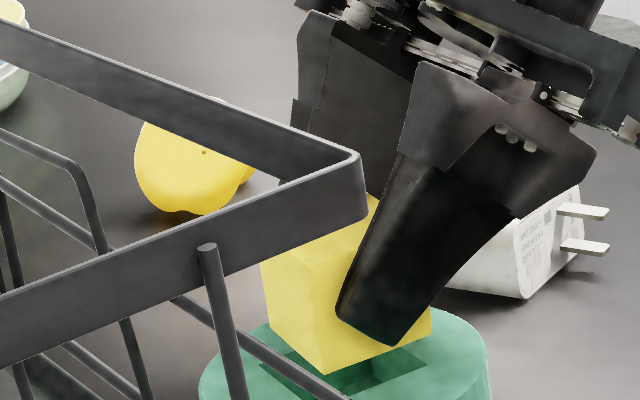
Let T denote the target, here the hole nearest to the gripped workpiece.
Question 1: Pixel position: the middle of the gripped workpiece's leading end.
[350, 331]
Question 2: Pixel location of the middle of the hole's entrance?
[341, 364]
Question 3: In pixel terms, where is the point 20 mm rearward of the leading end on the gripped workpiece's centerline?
[341, 269]
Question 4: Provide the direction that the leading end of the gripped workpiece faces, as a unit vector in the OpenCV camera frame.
[0.13, 0.90, 0.42]
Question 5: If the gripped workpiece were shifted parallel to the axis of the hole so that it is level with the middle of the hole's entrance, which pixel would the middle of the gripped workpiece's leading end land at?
[354, 355]
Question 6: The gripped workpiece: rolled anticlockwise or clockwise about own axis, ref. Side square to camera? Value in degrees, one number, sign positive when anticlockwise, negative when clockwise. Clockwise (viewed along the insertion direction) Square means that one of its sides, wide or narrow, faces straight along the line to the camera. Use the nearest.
24
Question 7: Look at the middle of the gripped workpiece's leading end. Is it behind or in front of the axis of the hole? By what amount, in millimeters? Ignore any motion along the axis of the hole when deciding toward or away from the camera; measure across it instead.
4.7 mm behind
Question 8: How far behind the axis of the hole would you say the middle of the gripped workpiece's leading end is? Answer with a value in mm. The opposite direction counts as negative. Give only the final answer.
4.7
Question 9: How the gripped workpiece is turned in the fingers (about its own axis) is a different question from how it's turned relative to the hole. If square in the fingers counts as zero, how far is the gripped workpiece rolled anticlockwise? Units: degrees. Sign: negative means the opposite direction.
-4
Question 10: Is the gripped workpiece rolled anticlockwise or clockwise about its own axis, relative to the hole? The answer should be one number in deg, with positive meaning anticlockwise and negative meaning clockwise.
-1
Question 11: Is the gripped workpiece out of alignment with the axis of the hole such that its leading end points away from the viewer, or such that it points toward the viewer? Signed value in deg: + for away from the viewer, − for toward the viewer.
3
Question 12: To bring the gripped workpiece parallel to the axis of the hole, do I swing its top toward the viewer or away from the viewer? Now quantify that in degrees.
3° away
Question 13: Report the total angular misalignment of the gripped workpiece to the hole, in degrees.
3
